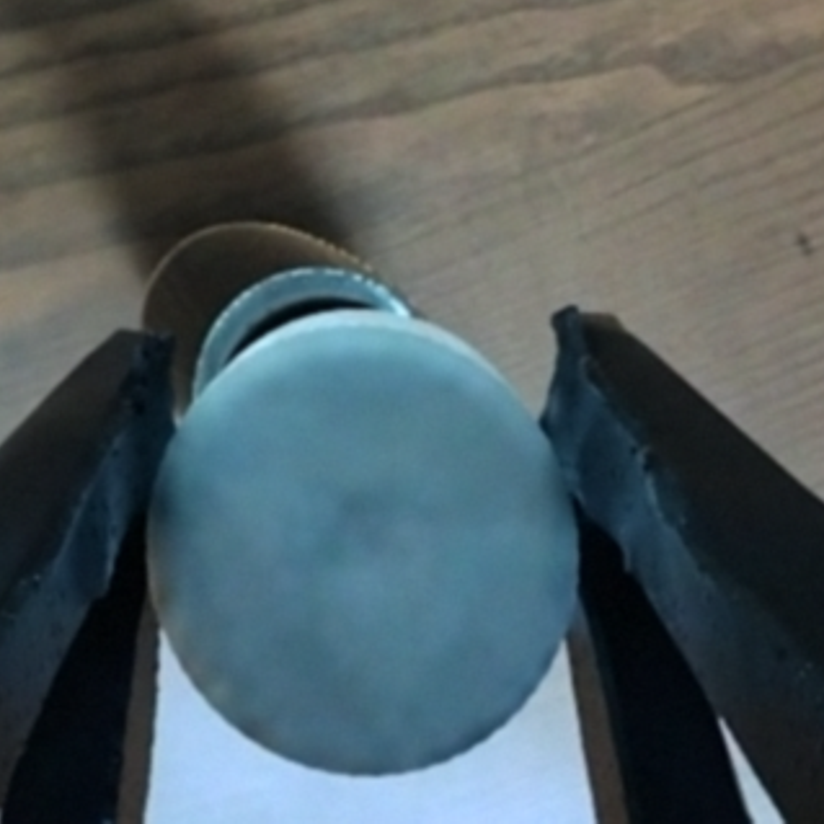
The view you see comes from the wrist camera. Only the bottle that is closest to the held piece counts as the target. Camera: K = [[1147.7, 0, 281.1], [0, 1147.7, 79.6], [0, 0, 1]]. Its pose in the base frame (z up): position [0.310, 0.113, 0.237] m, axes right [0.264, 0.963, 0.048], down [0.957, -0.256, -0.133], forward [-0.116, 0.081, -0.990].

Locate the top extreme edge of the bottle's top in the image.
(328, 294)
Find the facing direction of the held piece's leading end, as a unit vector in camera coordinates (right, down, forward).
[0.08, 0.14, 0.99]
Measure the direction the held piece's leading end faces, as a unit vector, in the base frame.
[0.04, 0.12, -0.99]
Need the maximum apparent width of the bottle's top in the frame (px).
241
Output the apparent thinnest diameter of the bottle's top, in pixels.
230
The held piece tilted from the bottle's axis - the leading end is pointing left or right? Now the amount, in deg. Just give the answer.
7° right
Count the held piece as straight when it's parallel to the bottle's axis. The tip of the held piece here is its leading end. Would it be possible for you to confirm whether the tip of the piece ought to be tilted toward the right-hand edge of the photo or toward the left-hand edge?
It ought to be tilted toward the left-hand edge.
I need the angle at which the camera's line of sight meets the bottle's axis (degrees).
10
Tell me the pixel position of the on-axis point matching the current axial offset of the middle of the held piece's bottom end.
(362, 472)
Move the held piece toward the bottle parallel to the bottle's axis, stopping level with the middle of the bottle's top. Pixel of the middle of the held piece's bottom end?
(328, 435)
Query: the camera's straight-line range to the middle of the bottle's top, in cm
12.9 cm
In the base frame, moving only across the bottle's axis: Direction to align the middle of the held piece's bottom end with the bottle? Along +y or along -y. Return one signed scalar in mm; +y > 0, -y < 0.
1
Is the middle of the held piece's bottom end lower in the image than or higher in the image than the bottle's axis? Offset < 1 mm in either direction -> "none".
Lower
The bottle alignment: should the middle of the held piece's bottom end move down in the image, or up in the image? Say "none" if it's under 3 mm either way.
none
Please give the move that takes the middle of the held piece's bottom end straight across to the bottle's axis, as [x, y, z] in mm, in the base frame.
[-2.1, 0.7, 0.0]
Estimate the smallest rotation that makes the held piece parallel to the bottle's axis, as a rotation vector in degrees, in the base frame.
[-7, 3, 0]
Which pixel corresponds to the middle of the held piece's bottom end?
(361, 500)
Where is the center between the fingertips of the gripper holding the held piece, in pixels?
(354, 377)
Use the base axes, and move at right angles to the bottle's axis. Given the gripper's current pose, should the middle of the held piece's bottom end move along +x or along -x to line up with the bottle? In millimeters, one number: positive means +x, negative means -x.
-2
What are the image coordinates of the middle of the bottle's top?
(329, 414)
